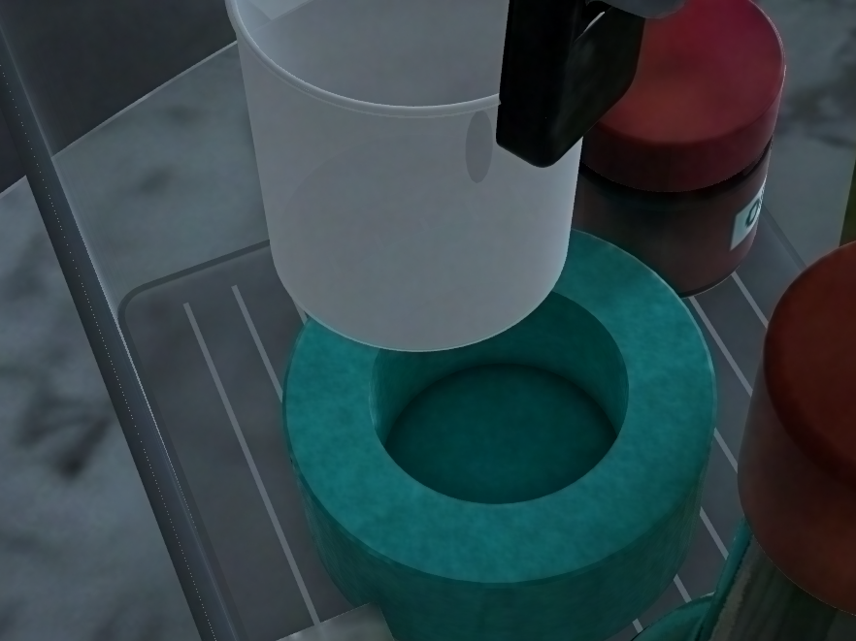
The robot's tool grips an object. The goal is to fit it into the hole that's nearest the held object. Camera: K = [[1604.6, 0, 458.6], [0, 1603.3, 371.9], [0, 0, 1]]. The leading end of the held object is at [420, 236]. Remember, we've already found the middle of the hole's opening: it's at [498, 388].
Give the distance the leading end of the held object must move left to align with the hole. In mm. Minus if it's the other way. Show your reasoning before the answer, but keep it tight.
Lower end at [420, 236], hole at [498, 388]
Gap along the axis ≈ 57.6 mm
Pushed straight in, it lands at [440, 433]
Its miss has a component of 60.7 px left
Scale that way ≈ 5.57 px/mm
Offset = 60.7 / 5.57 = 10.9 mm
=> -10.9

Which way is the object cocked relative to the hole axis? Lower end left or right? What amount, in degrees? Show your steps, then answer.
Lower end at [420, 236]
30 mm back along its center line: [418, 88]
If it were straight, that would be at [405, 98]
The difference has a component of 13.3 px right
At about 7.55 px/mm, that's 13.3 / 7.55 = 1.8 mm
Its upper end leans asin(1.8 / 30) = 3° that way, so its lower end points left
=> left, 3 deg

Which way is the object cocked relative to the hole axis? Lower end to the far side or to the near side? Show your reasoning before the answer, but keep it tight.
If it were straight, the object would be seen about 38° from end-on
It's seen about 41° from end-on
Its upper end leans 41 - 38 = 3° to the far side, so its lower end points to the near side
=> near side

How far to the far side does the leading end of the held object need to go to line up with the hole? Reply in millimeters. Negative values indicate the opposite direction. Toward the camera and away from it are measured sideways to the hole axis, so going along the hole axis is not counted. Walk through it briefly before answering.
Lower end at [420, 236], hole at [498, 388]
Gap along the axis ≈ 57.6 mm
Pushed straight in, it lands at [440, 433]
Its miss has a component of 40.7 px to the near side
Scale that way ≈ 4.76 px/mm
Offset = 40.7 / 4.76 = 8.6 mm
=> 8.6

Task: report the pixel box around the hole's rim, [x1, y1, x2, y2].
[369, 282, 628, 503]

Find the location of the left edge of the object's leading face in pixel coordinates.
[270, 241]

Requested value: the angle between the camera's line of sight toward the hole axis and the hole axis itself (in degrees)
32 deg

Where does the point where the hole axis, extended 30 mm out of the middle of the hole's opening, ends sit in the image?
[494, 292]

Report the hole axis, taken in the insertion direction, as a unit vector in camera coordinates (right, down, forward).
[0.04, 0.54, 0.84]

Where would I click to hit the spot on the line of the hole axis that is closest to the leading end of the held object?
[489, 186]
